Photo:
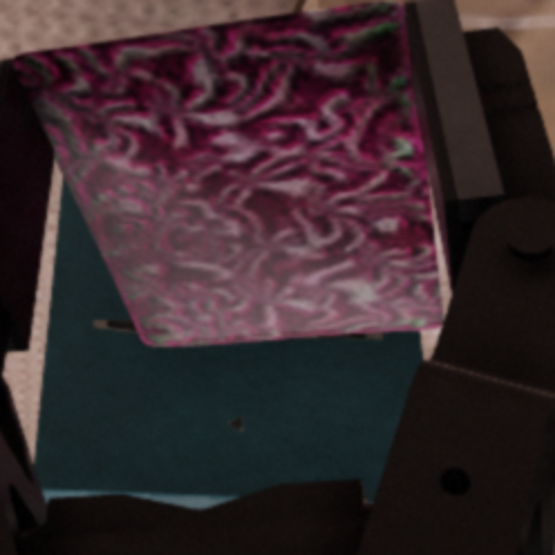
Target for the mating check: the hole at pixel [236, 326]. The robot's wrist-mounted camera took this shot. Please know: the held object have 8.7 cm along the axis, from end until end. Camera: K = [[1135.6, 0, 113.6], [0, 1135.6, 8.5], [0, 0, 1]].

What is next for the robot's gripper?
Tilt the held object's back end 11.4° right and 2.9° toward the camera, pivoting on its leading end. Shift the held object 11 mm left and 19 mm away from the camera. Then push it straight in.
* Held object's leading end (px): (290, 337)
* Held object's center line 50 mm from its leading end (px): (245, 184)
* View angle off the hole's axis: 25.2°
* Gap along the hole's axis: 39 mm
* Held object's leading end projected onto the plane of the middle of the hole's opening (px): (281, 416)
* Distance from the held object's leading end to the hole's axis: 22 mm
